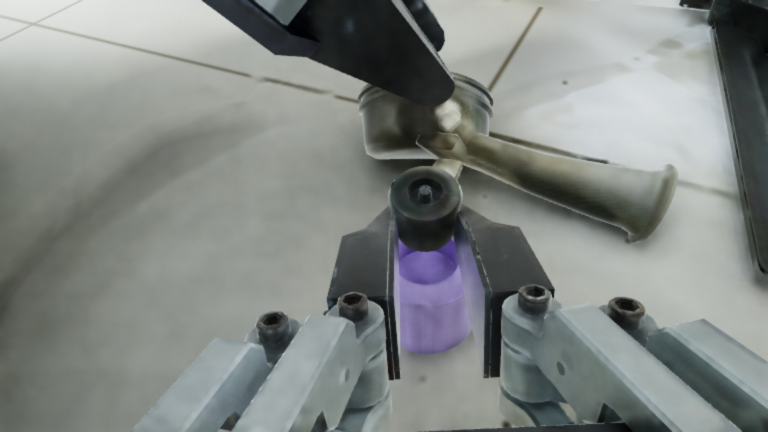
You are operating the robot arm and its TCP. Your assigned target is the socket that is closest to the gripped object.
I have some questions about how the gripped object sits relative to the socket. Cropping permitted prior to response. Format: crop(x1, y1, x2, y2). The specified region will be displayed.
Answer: crop(330, 150, 520, 340)
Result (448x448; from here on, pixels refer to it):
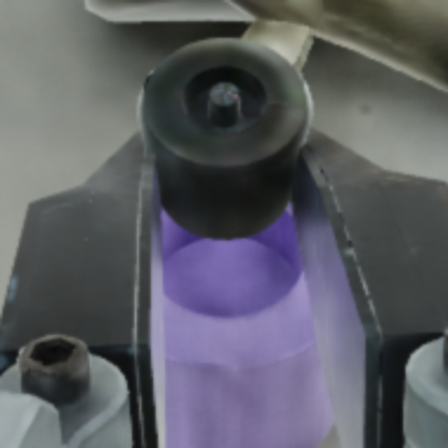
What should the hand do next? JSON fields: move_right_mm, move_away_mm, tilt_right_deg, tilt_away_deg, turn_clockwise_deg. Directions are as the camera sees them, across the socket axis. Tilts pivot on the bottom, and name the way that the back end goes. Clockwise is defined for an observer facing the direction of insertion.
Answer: {"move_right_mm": -0.1, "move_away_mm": 2.6, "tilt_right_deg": -1, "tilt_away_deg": 7, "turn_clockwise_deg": 0}
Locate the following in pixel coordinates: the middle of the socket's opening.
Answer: (224, 249)
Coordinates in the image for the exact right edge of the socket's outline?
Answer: (306, 248)
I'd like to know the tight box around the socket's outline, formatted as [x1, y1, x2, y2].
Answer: [144, 187, 305, 317]
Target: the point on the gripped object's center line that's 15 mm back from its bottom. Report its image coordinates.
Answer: (224, 118)
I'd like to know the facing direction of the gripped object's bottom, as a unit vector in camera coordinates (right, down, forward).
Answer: [0.07, 0.57, 0.82]
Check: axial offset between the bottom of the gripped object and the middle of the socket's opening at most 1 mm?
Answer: no
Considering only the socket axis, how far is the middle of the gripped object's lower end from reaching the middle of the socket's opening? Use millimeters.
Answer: 17.1 mm
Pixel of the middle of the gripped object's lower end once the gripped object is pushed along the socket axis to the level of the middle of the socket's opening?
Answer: (225, 263)
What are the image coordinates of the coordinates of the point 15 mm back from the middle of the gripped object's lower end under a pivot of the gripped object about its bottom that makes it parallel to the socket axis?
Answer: (222, 107)
